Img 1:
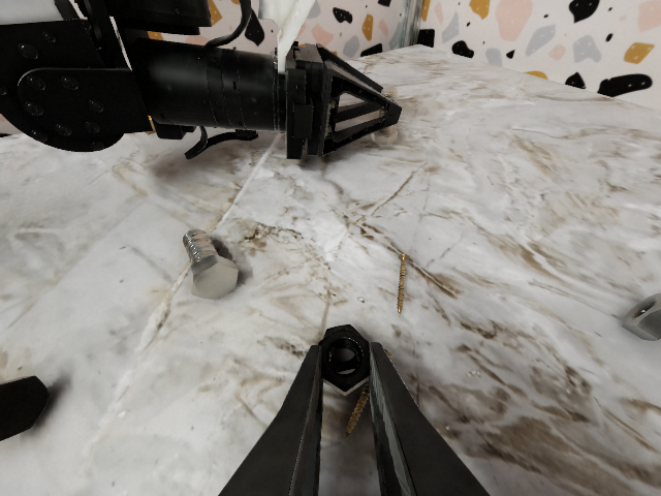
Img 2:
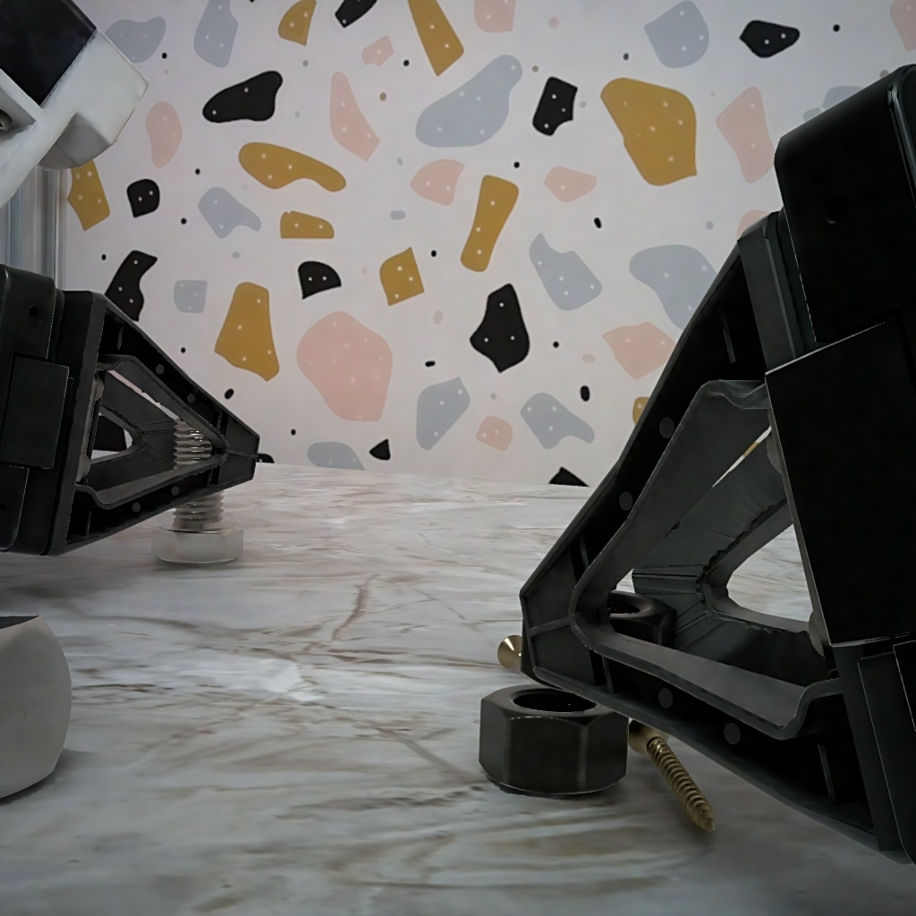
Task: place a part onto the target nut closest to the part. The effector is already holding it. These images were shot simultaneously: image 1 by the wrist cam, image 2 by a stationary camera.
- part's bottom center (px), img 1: (344, 363)
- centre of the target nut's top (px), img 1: (342, 346)
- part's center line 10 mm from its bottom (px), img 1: (343, 358)
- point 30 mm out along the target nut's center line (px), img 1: (342, 320)
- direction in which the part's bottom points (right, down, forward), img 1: [0.05, 0.61, 0.79]
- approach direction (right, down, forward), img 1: [0.04, 0.63, 0.77]
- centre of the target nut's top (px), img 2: (554, 699)
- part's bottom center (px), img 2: (596, 678)
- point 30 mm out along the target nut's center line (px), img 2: (562, 509)
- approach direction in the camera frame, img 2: [-0.03, 1.00, 0.08]
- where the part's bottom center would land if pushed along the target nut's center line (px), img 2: (595, 712)
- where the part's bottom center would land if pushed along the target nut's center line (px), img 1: (344, 367)

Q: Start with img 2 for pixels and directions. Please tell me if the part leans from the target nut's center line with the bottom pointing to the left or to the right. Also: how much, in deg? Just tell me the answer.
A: 1° left

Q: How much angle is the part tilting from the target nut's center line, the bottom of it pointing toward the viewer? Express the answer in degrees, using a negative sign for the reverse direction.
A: -2

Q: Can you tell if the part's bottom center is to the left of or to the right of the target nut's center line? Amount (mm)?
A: 6.3 mm right

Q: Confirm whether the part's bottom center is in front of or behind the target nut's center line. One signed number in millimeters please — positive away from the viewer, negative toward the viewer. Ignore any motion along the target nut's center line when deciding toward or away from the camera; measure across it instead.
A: -6.2

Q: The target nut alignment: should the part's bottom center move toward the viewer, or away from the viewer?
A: away
